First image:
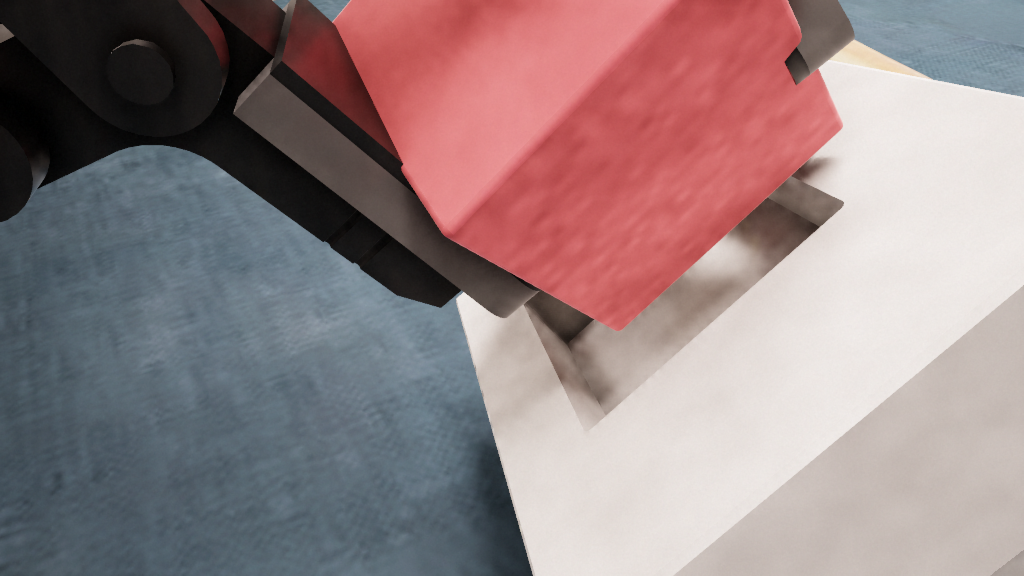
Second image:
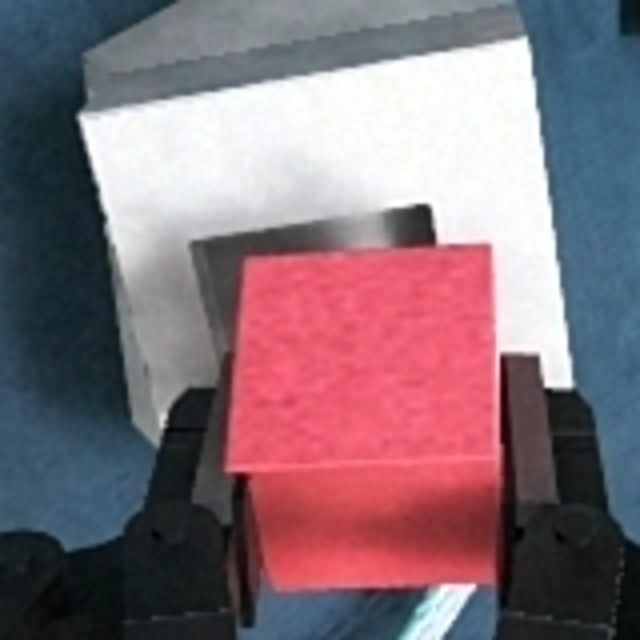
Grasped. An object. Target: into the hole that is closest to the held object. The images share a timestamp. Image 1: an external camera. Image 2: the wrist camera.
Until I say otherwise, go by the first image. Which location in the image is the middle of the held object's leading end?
(643,150)
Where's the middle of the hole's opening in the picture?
(653,262)
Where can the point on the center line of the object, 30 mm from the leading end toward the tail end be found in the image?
(520,21)
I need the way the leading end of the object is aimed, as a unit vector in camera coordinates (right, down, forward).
[0.55, 0.29, 0.79]
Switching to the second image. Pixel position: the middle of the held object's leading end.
(381,321)
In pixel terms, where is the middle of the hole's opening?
(331,334)
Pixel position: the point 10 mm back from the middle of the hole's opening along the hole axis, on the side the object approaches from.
(327,360)
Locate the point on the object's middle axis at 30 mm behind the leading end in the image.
(376,497)
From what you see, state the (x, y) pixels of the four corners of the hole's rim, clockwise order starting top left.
(187,241), (430,202), (467,422), (239,455)
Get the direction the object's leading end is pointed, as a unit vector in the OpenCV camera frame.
[0.03, -0.84, 0.55]
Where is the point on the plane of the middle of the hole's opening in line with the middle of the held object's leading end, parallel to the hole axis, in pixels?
(382,295)
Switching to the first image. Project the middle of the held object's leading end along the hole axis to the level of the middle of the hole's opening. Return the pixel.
(689,204)
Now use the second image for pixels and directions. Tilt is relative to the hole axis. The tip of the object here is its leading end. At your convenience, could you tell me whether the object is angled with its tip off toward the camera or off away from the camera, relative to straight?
Toward
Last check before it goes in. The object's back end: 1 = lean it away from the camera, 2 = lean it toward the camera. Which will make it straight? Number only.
2
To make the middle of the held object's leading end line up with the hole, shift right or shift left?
Left
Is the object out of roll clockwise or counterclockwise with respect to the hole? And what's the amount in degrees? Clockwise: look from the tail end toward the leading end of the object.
Clockwise, 3.8°
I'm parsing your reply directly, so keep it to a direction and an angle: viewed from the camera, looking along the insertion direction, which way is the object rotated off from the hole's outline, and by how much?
clockwise 3.8°
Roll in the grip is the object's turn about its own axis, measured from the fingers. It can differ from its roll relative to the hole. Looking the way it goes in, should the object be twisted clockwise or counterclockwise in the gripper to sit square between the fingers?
It should be twisted clockwise in the gripper.
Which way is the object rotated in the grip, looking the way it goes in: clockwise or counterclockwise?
counterclockwise
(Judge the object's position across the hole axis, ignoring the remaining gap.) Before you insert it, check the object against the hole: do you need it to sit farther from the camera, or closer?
Farther
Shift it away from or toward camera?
Away
